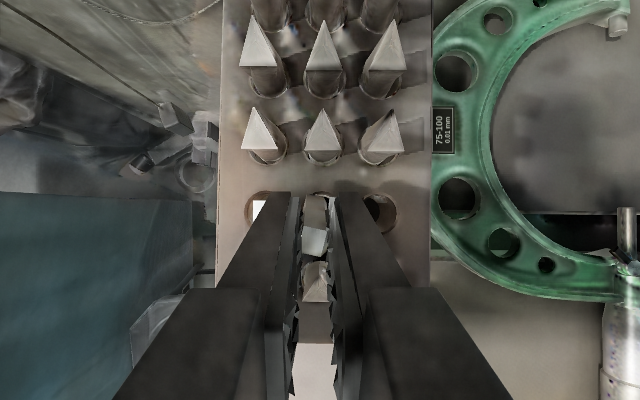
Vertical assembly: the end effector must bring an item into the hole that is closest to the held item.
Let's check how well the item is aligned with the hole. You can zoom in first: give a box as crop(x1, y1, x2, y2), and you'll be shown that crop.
crop(250, 160, 350, 260)
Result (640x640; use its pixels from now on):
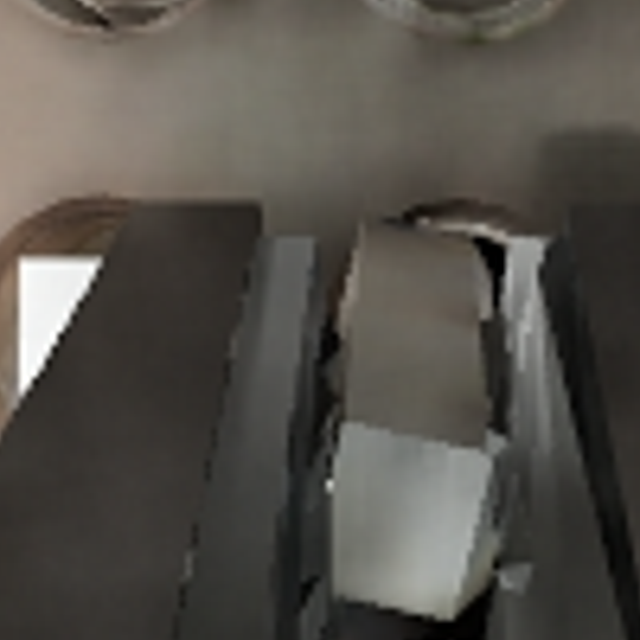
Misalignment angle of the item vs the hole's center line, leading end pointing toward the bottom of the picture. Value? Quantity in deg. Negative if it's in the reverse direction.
-17
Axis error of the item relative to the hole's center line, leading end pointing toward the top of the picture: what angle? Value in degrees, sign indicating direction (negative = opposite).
17
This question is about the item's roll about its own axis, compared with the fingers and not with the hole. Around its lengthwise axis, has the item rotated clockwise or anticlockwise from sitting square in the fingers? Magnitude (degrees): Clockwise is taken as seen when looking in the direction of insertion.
Clockwise, 13°
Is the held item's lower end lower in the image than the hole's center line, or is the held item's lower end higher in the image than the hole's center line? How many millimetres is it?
Higher, 2 mm
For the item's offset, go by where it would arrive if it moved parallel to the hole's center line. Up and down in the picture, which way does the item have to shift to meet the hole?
Down
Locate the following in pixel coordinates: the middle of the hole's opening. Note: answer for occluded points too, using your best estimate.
[458, 339]
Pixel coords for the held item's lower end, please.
[413, 289]
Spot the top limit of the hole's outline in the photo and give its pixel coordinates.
[458, 211]
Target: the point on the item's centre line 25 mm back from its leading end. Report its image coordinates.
[412, 505]
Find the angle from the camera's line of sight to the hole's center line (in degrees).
1°
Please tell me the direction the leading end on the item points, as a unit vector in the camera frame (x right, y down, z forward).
[-0.02, -0.27, 0.96]
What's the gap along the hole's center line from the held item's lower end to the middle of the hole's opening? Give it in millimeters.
Hard to tell when looking along the axis: about 0 to 11 mm. A look from the side would settle it.
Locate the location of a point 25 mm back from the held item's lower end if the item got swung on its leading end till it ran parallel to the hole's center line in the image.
[398, 282]
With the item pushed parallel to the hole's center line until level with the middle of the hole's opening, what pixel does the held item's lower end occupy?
[414, 289]
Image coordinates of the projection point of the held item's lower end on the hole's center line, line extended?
[458, 340]
